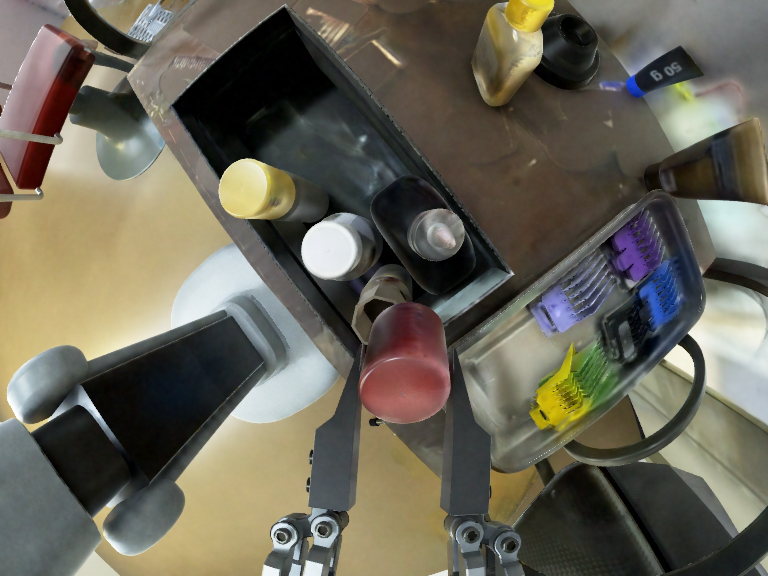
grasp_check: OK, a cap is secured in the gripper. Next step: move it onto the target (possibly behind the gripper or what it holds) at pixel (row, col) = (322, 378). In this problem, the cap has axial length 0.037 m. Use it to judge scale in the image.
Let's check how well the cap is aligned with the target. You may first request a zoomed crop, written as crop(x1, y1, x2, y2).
crop(280, 270, 500, 490)
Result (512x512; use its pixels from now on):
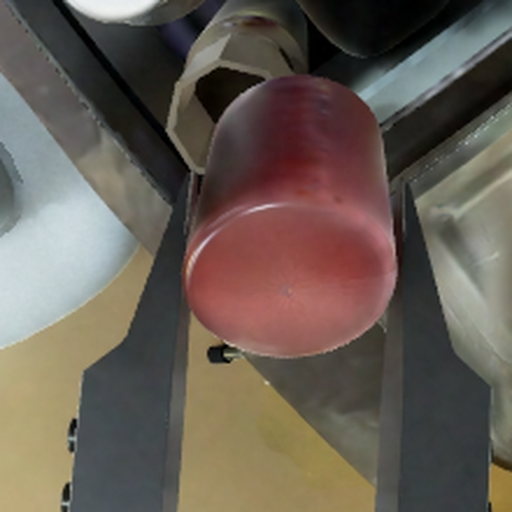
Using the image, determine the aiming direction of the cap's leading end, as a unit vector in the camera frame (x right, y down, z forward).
[0.06, -0.41, 0.91]
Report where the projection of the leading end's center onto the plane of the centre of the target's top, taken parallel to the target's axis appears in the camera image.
(297, 124)
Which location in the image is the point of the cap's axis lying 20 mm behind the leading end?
(296, 218)
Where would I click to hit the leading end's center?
(296, 151)
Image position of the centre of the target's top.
(229, 122)
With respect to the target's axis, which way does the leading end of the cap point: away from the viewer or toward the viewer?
Toward
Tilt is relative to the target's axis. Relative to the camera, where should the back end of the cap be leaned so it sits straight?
Toward the camera
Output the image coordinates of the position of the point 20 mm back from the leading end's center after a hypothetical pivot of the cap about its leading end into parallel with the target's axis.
(295, 191)
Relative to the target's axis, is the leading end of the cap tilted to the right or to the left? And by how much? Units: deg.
3° left
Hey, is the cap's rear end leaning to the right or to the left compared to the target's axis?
Right
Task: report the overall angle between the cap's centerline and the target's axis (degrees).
14
